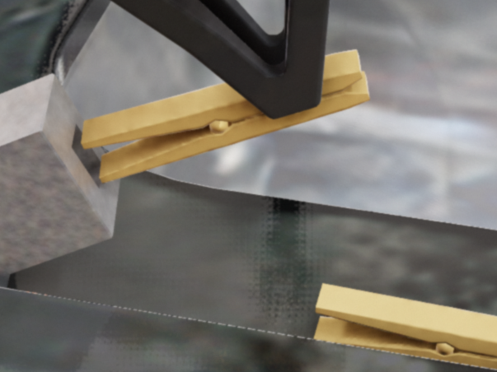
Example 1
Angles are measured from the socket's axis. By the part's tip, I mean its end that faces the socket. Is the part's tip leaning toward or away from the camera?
It's leaning toward the camera.
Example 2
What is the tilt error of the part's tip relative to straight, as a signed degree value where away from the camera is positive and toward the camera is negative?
-4°
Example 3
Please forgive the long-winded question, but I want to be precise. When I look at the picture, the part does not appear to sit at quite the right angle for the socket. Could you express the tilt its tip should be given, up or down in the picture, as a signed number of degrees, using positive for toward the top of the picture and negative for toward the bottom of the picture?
-4°
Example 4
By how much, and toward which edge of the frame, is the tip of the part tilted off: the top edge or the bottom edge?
4° toward the top edge
